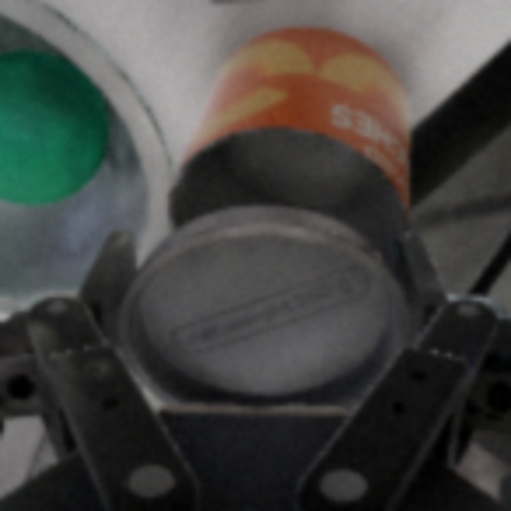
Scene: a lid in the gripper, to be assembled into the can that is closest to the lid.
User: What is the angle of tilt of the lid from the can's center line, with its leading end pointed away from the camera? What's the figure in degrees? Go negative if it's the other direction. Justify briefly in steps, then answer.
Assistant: If it were straight, the lid would be seen about 48° from end-on
It's seen about 44° from end-on
Its tail end leans 48 - 44 = 4° nearer to the camera, so its leading end points further from the camera
Answer: 4
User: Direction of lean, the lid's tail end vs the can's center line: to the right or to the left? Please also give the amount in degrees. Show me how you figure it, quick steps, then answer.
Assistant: Leading end at (264, 311)
10 mm back along its center line: (264, 342)
If it were straight, that would be at (257, 343)
The difference has a component of 6.6 px to the right
At about 4.54 px/mm, that's 6.6 / 4.54 = 1.5 mm
Its tail end leans asin(1.5 / 10) = 9° that way, so its leading end points to the left
Answer: Right, 9°
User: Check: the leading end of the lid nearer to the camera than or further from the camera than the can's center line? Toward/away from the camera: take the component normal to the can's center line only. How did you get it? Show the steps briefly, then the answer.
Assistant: Leading end at (264, 311), can at (286, 227)
Gap along the axis ≈ 33.6 mm
Pushed straight in, it lands at (284, 217)
Its miss has a component of 9.8 px nearer to the camera
Scale that way ≈ 2.85 px/mm
Offset = 9.8 / 2.85 = 3.4 mm
Answer: Nearer
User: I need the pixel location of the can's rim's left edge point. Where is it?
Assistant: (172, 203)
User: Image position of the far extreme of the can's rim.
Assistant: (269, 305)
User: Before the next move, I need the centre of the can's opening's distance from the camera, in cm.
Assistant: 20.6 cm
